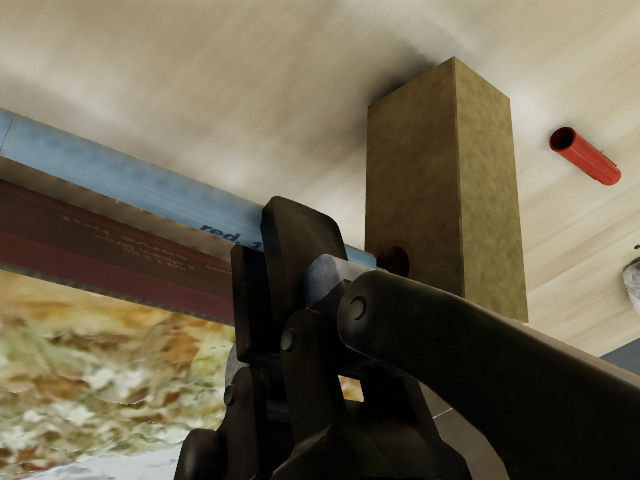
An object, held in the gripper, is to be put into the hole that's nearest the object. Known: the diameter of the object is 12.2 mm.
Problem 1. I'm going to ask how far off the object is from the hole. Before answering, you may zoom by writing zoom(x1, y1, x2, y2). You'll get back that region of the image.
zoom(340, 220, 440, 320)
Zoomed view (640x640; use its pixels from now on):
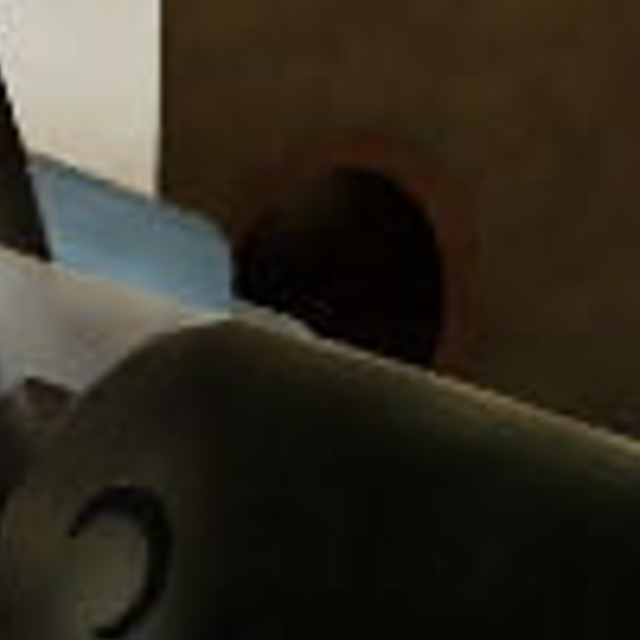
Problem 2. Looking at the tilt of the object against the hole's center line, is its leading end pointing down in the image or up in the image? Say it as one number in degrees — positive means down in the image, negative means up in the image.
3
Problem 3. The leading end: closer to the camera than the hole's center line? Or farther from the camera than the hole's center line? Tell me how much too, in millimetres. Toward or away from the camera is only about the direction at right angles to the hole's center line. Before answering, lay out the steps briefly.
Leading end at (308, 353), hole at (325, 316)
Gap along the axis ≈ 2.6 mm
Pushed straight in, it lands at (343, 363)
Its miss has a component of 29.8 px closer to the camera
Scale that way ≈ 14.35 px/mm
Offset = 29.8 / 14.35 = 2.1 mm
Final answer: 2.1 mm closer
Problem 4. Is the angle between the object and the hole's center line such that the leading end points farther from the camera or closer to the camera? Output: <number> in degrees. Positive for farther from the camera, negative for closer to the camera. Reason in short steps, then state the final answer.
If it were straight, the object would be seen about 45° from end-on
It's seen about 49° from end-on
Its rear end leans 49 - 45 = 4° farther from the camera, so its leading end points closer to the camera
Final answer: -4
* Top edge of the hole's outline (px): (368, 167)
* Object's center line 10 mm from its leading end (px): (159, 298)
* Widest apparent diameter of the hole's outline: 308 px
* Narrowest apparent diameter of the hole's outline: 221 px
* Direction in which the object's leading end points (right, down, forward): [0.79, 0.30, 0.53]
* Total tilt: 5°
